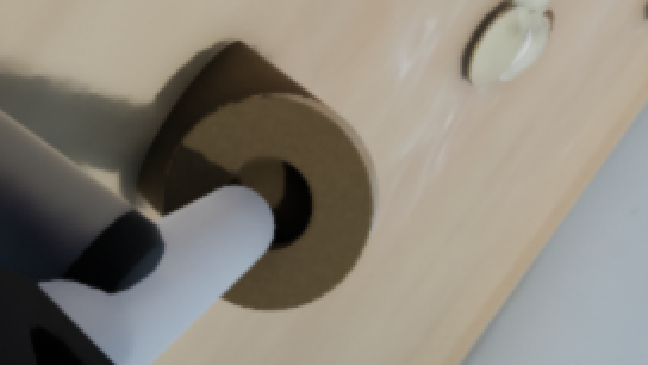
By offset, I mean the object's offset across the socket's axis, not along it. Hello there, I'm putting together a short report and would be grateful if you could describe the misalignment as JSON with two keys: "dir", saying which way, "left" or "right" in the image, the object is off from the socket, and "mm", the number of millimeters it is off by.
{"dir": "left", "mm": 9}

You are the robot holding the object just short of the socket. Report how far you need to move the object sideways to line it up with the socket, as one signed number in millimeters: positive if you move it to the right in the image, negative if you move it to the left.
+9 mm

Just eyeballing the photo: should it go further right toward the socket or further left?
It should go further right.

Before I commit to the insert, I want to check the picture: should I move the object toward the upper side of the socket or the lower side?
Move it toward the upper side in the picture.

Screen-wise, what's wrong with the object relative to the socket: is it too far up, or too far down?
It's too far down on the screen.
